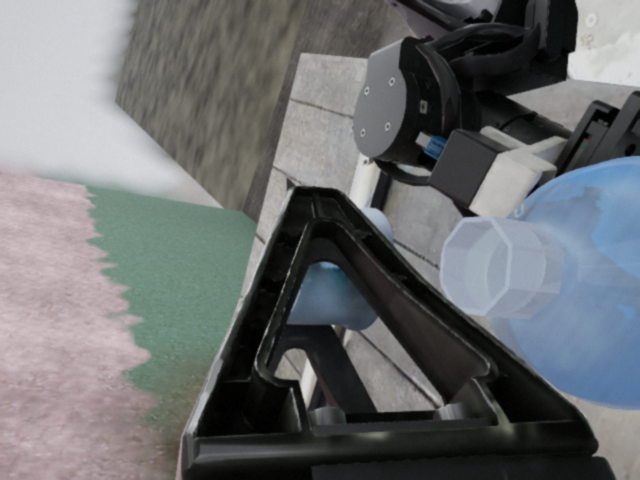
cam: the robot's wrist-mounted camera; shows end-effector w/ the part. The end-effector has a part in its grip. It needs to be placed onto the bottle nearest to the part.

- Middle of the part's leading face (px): (362, 269)
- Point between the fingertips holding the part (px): (299, 246)
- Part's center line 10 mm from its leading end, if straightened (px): (330, 264)
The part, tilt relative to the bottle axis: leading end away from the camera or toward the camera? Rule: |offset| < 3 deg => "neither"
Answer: Toward
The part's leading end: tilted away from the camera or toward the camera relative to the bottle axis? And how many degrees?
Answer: 8 deg toward
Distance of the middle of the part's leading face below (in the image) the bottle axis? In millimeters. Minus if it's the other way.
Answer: 5.3
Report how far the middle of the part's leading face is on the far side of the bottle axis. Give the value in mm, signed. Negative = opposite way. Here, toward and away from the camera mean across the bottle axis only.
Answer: 12.0
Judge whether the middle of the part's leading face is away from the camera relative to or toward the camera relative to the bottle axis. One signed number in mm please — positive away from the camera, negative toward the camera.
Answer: 12.0
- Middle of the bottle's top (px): (473, 264)
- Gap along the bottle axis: 27.3 mm
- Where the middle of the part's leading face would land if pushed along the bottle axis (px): (441, 279)
